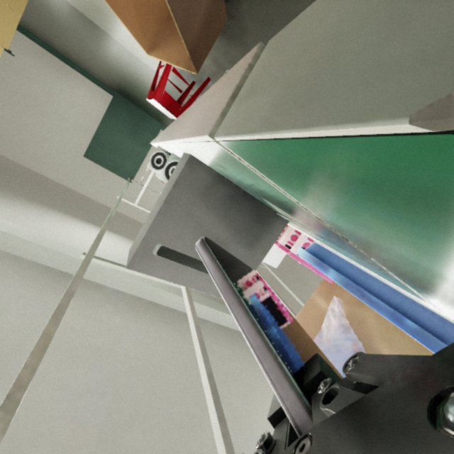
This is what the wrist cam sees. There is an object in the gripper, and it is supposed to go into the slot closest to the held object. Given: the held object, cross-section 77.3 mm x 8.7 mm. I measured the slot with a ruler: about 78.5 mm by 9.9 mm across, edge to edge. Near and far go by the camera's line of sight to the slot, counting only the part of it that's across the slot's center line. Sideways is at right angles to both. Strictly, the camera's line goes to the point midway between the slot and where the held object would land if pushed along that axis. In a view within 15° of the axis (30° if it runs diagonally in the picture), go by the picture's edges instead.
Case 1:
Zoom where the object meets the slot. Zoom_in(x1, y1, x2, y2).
zoom_in(80, 160, 330, 410)
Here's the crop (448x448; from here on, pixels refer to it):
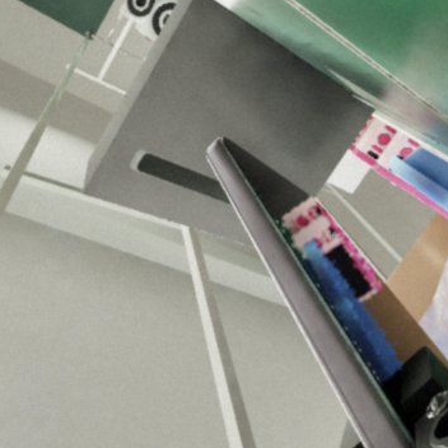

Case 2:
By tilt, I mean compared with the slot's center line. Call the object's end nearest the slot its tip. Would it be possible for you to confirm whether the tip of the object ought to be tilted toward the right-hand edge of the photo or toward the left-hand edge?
It ought to be tilted toward the right-hand edge.

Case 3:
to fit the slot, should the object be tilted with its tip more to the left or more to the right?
right

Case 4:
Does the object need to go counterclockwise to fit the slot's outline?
Yes

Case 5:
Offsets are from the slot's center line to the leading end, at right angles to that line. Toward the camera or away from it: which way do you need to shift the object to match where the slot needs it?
Away

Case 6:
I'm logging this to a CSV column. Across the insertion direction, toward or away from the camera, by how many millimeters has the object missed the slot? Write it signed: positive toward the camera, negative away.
12

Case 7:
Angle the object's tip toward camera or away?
away

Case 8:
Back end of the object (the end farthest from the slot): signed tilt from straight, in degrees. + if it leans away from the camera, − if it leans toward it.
12°
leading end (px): (267, 176)
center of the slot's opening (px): (212, 188)
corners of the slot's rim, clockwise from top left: (145, 151), (275, 203), (266, 217), (135, 169)
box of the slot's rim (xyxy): [135, 151, 275, 217]
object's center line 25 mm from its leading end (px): (296, 216)
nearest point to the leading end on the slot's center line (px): (227, 225)
